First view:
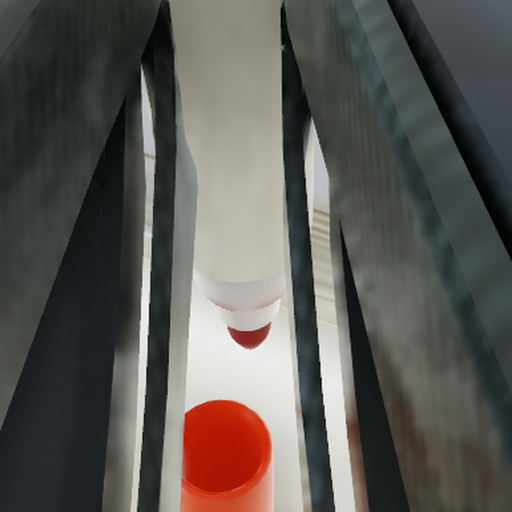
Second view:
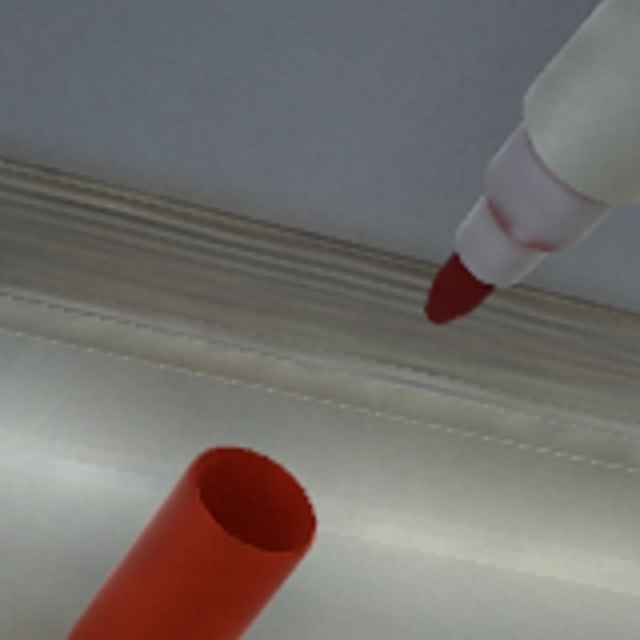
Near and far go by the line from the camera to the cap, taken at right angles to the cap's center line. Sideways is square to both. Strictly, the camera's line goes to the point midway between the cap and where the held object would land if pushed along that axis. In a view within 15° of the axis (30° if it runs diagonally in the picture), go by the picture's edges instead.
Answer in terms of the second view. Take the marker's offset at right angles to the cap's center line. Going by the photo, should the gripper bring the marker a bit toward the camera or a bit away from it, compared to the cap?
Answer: A bit toward the camera, 3.2 mm.
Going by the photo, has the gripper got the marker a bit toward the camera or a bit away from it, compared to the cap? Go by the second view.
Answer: A bit away from the camera, 3.2 mm.
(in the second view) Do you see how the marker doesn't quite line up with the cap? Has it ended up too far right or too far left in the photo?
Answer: It's ended up too far right.
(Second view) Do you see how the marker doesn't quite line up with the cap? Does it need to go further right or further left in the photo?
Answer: It needs to go further left.
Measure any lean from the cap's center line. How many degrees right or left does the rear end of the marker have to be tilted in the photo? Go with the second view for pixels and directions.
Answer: 3° left.
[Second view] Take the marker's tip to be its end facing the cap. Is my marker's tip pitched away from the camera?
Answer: Yes.
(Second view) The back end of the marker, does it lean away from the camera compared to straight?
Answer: No
